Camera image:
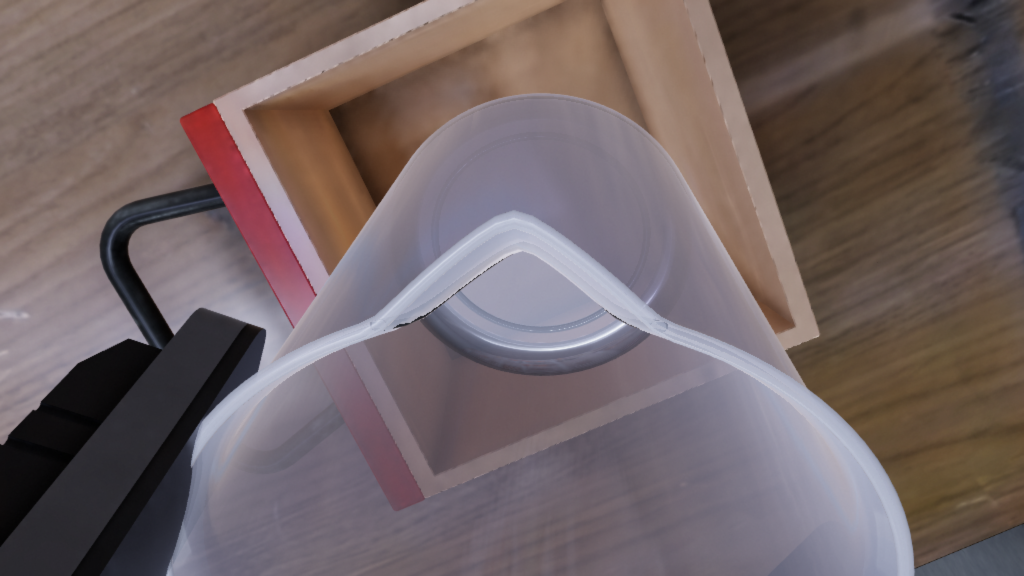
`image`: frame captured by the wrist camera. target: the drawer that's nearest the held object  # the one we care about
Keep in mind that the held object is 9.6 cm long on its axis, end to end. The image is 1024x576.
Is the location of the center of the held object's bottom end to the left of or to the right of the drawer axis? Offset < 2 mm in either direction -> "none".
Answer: none
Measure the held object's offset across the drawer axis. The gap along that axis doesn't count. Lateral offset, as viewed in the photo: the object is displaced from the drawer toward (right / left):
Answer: Right
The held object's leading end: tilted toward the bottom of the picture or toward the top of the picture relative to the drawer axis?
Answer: up
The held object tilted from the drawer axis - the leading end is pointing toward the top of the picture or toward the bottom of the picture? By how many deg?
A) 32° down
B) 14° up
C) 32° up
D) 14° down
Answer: B
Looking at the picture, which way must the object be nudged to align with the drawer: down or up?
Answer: Up
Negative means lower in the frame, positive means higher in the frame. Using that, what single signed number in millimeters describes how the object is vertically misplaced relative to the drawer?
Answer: -1.5 mm
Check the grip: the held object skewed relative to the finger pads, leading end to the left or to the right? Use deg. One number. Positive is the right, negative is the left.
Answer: 1
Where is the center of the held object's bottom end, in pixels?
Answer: (539, 238)
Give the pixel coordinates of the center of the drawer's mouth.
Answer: (534, 223)
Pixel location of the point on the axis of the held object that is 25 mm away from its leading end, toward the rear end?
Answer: (537, 291)
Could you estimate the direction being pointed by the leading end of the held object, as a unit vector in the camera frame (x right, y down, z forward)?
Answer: [0.05, -0.48, 0.88]
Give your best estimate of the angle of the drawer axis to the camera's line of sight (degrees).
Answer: 10
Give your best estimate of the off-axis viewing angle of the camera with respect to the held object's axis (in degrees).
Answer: 24
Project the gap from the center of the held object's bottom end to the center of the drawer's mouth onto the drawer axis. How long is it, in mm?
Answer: Unclear when looking along the axis: about 4 to 21 mm. A side view would settle it.
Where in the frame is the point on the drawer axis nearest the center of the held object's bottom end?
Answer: (537, 231)
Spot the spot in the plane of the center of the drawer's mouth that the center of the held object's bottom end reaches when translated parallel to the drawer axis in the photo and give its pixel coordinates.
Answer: (536, 229)
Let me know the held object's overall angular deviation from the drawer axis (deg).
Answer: 15
